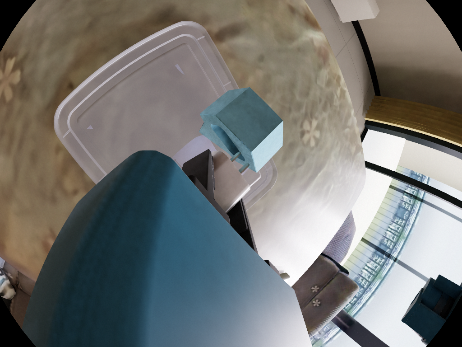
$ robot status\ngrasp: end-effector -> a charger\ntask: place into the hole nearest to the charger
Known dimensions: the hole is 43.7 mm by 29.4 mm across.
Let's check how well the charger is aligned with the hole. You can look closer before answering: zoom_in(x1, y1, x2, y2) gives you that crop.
zoom_in(170, 100, 300, 230)
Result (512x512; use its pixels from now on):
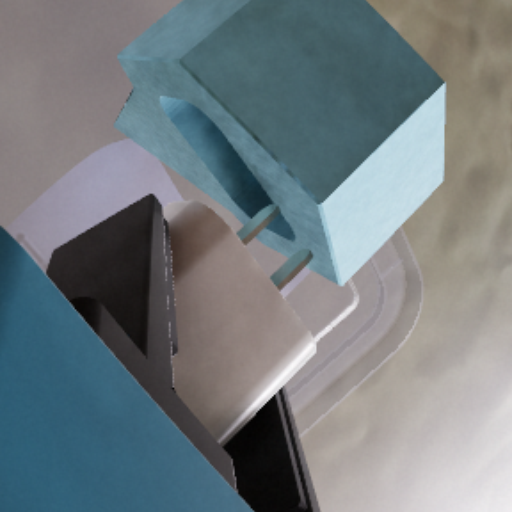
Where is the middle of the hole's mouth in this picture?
(227, 169)
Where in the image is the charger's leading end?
(293, 228)
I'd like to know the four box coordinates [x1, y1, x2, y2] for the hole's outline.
[160, 95, 295, 240]
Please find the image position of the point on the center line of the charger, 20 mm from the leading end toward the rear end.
(228, 289)
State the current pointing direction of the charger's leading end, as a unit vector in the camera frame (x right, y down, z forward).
[0.70, -0.67, 0.26]
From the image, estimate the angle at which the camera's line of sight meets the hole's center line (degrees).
77 deg
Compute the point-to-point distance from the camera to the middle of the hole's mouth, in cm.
16.6 cm
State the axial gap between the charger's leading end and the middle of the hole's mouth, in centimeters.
0.13 cm
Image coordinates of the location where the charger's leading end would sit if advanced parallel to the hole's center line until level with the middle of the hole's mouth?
(297, 224)
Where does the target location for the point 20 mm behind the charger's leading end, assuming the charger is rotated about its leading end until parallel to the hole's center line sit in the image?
(228, 292)
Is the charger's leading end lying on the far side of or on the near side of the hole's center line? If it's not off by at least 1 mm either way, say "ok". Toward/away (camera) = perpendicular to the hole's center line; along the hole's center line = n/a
Near side
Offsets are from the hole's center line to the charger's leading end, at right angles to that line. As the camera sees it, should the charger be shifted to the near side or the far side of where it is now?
the far side
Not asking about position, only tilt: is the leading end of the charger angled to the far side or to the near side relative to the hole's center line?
Far side
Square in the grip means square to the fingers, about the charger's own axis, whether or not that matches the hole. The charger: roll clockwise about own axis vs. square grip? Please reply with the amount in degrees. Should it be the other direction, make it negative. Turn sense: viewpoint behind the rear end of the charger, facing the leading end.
-12
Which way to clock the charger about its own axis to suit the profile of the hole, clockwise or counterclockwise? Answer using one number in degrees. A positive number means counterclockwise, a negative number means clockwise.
-12
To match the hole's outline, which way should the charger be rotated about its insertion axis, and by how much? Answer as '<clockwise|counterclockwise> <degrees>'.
clockwise 12
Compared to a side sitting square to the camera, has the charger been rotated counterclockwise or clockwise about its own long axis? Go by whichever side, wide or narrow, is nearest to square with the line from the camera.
Clockwise
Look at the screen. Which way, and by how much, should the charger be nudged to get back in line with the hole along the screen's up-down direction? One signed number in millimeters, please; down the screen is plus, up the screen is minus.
-19.9 mm
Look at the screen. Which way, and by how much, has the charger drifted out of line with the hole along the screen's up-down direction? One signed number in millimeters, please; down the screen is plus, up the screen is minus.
+19.9 mm
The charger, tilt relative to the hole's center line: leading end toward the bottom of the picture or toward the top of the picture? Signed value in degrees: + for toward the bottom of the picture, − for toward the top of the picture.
1
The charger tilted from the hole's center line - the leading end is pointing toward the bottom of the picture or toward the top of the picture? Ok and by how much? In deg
Down, 1 deg
